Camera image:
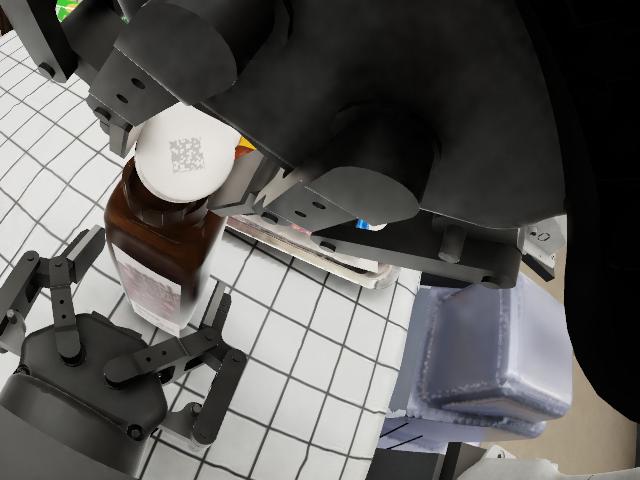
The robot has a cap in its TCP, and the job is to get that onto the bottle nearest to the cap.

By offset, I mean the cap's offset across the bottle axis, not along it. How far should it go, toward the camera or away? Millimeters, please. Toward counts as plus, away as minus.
+4.7 mm
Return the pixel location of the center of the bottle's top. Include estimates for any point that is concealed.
(162, 180)
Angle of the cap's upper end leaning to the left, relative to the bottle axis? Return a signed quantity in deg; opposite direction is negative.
-7
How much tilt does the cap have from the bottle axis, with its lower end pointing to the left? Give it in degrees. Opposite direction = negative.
7
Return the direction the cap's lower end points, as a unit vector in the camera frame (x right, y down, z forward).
[-0.55, -0.09, 0.83]
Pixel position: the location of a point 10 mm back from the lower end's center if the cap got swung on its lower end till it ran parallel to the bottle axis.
(184, 137)
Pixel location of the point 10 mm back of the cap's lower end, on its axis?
(186, 150)
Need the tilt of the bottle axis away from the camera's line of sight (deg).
36
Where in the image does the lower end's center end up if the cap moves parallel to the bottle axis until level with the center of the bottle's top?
(179, 172)
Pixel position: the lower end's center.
(181, 154)
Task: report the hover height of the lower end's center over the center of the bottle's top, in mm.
12.0
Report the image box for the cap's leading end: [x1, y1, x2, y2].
[134, 108, 227, 202]
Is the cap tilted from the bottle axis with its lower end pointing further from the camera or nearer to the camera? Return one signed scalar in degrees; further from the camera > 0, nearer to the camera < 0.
31
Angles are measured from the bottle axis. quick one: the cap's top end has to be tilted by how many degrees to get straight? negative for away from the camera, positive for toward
-31°
